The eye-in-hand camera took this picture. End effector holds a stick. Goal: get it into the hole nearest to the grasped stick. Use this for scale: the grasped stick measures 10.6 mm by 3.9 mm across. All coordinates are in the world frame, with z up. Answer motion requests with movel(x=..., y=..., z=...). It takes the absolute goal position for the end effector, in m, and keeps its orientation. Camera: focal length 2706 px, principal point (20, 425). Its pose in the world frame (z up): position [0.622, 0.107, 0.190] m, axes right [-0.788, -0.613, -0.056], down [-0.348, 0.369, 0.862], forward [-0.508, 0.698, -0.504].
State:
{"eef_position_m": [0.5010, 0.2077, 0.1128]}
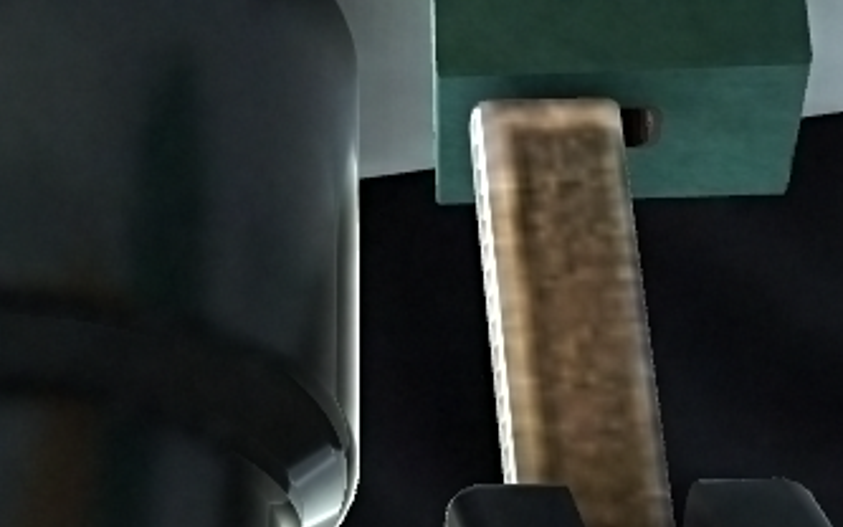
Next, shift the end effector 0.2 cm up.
movel(x=0.5010, y=0.2077, z=0.1148)
